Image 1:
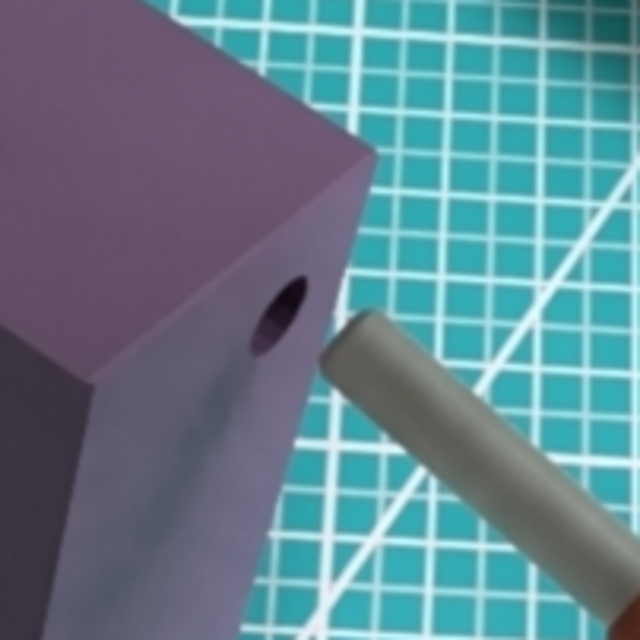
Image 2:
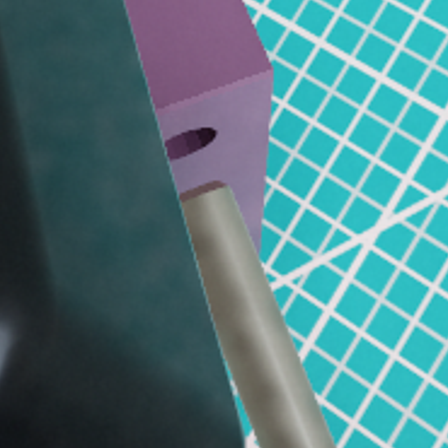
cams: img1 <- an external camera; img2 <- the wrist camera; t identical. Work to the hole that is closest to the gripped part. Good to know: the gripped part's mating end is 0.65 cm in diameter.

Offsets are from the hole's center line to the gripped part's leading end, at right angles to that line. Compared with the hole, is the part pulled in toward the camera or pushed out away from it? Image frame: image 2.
Pulled in
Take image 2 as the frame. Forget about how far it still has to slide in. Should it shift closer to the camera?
No
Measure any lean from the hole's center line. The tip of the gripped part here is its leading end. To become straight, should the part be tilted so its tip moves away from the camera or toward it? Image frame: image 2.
It should be tilted so its tip moves away from the camera.
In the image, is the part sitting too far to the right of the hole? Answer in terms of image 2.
No
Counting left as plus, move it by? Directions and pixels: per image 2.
-1 mm
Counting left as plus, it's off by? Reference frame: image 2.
1 mm
